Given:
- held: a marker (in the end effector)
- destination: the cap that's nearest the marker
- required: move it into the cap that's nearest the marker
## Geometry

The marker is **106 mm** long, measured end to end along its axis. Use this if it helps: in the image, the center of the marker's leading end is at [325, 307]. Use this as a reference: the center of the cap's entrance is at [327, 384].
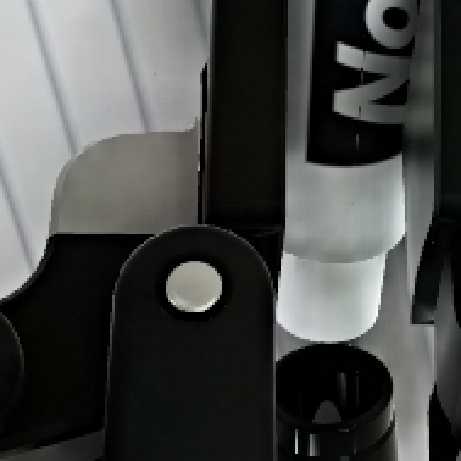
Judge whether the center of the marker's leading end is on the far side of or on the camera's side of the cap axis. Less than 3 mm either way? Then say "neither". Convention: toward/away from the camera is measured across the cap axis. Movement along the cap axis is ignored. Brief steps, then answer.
Leading end at [325, 307], cap at [327, 384]
Gap along the axis ≈ 10.9 mm
Pushed straight in, it lands at [327, 382]
Its miss has a component of 2.3 px away from the camera
Scale that way ≈ 5.86 px/mm
Offset = 2.3 / 5.86 = 0.4 mm
Answer: neither
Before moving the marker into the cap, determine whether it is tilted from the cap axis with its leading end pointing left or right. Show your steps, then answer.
Leading end at [325, 307]
30 mm back along its center line: [340, 77]
If it were straight, that would be at [318, 76]
The difference has a component of 22.2 px right
At about 9.62 px/mm, that's 22.2 / 9.62 = 2.3 mm
Its rear end leans asin(2.3 / 30) = 4° that way, so its leading end points left
Answer: left
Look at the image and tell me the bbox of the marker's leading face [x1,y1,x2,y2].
[271, 274, 378, 343]
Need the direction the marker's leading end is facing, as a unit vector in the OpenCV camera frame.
[-0.05, 0.89, 0.45]
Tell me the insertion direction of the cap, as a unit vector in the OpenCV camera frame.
[0.02, 0.90, 0.44]
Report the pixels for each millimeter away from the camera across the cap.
5.9
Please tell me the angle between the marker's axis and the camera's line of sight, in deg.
51
